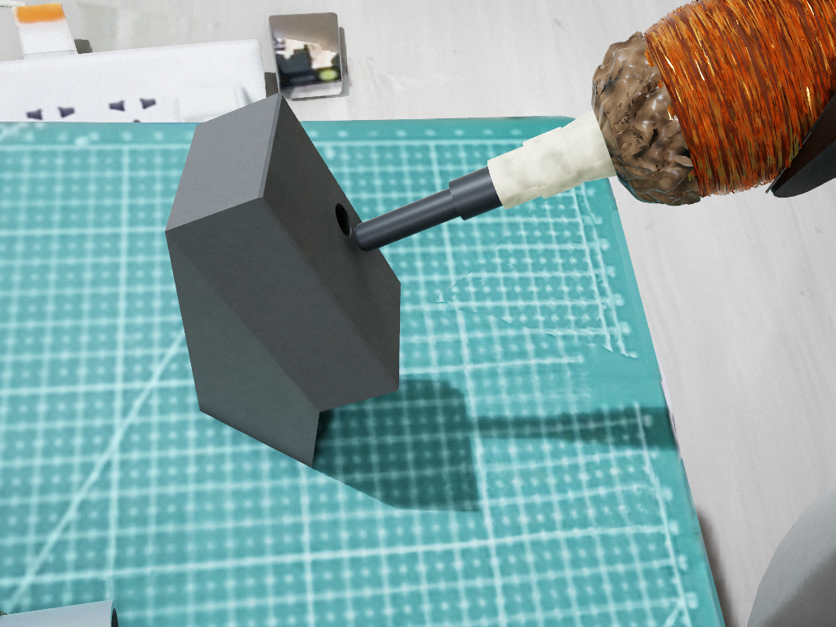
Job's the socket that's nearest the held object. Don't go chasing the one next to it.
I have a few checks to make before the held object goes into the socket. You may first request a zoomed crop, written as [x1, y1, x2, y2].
[310, 140, 500, 330]
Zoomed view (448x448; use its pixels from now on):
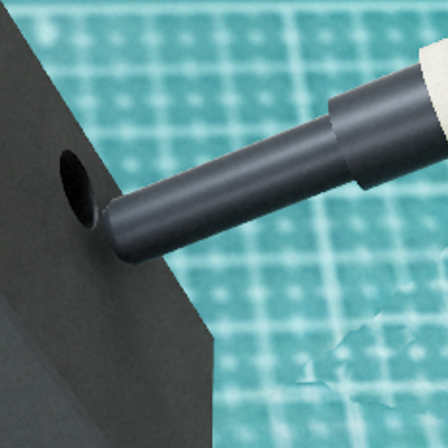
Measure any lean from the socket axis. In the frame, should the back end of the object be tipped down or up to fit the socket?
down
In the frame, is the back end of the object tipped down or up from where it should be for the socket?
up
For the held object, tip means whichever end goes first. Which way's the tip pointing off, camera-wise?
Toward the camera.
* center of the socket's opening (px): (79, 189)
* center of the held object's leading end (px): (115, 236)
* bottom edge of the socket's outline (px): (92, 229)
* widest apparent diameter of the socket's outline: 84 px
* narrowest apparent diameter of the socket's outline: 28 px
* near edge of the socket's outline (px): (65, 193)
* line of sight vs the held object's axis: 73°
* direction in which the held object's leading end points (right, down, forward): [-0.91, 0.33, 0.26]
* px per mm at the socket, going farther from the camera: 3.7
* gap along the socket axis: 1.7 mm
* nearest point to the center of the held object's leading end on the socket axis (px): (96, 183)
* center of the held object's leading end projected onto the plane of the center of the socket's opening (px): (99, 241)
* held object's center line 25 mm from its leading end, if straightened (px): (372, 152)
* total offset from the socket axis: 5.1 mm
